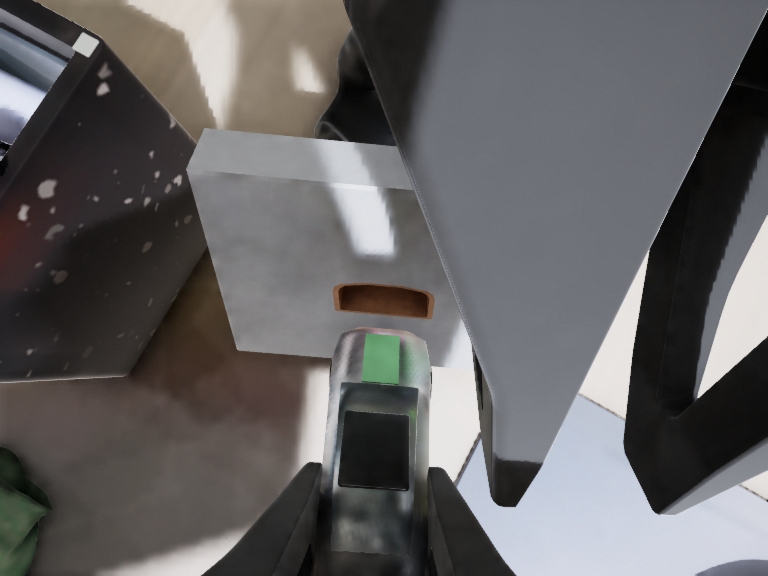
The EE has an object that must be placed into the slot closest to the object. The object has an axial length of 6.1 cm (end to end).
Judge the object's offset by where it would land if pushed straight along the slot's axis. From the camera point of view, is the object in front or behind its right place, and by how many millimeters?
In front, 4.2 mm
